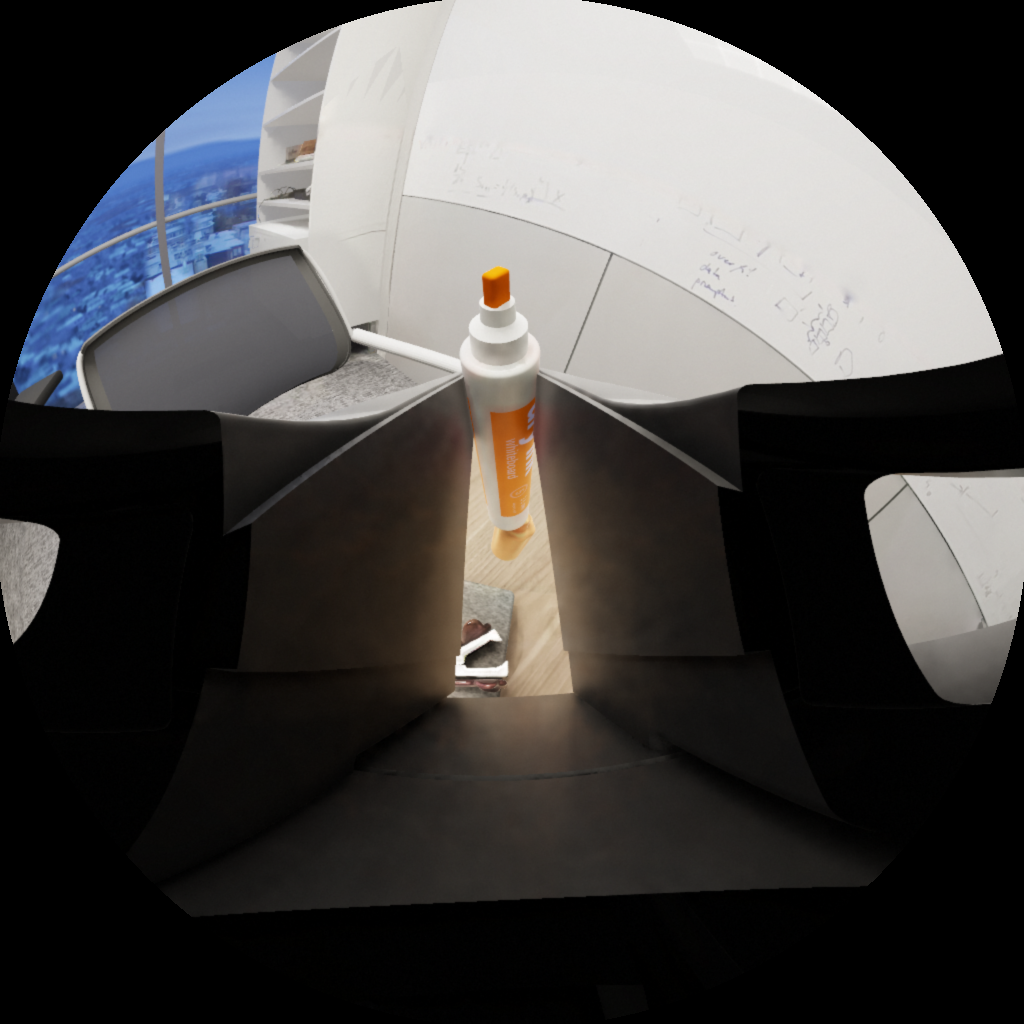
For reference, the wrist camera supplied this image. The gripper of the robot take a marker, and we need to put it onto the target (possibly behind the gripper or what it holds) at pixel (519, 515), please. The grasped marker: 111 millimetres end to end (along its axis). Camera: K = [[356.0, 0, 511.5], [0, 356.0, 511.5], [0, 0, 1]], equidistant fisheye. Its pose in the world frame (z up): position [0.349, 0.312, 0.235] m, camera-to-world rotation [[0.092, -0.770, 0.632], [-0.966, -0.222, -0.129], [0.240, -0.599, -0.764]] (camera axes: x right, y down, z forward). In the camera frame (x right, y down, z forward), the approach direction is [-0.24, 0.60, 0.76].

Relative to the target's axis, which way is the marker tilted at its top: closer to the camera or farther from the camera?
Closer
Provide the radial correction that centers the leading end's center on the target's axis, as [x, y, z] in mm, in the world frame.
[4.7, -6.5, 0.0]
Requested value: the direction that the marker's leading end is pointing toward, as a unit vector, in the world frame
[0.29, -0.22, -0.93]
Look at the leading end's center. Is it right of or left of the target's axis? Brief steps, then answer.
Leading end at (508, 512), target at (519, 515)
Gap along the axis ≈ 6.4 mm
Pushed straight on, it lands at (505, 520)
Its miss has a component of 11.7 px left
Scale that way ≈ 2.19 px/mm
Offset = 11.7 / 2.19 = 5.3 mm
Answer: Left
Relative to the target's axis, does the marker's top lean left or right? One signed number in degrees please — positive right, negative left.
-9
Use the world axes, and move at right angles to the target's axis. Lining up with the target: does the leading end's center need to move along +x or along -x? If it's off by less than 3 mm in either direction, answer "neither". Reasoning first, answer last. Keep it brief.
Move right ≈ 5.3 mm, along [-0.21, -0.98, 0.00]
Move farther from the camera ≈ 6.0 mm, along [0.98, -0.21, 0.00]
x: 5.3 × -0.21 + 6.0 × 0.98 = 4.8 mm
Answer: +x
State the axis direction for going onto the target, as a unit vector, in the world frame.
[0.00, 0.00, -1.00]
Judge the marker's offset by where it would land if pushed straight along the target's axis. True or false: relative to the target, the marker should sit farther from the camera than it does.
True
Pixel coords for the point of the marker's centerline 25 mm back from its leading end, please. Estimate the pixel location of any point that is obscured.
(507, 486)
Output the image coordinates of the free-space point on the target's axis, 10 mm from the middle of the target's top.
(525, 502)
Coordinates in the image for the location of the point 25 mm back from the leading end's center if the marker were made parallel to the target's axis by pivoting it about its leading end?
(523, 473)
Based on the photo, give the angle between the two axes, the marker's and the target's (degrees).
21
